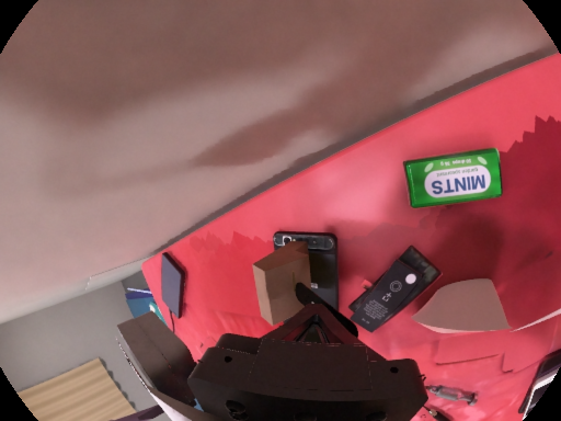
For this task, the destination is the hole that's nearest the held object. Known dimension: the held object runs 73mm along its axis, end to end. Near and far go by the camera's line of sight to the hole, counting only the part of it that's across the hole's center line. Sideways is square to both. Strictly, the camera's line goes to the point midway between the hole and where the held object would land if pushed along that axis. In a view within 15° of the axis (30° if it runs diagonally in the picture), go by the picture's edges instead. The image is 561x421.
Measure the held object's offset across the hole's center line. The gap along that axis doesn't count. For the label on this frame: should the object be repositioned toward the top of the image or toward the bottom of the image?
Top

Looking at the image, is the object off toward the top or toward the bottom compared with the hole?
It's off toward the bottom of the image.

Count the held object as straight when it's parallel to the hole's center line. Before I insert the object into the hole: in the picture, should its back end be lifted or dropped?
Lifted

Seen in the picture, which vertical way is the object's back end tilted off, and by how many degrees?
Down, 9°
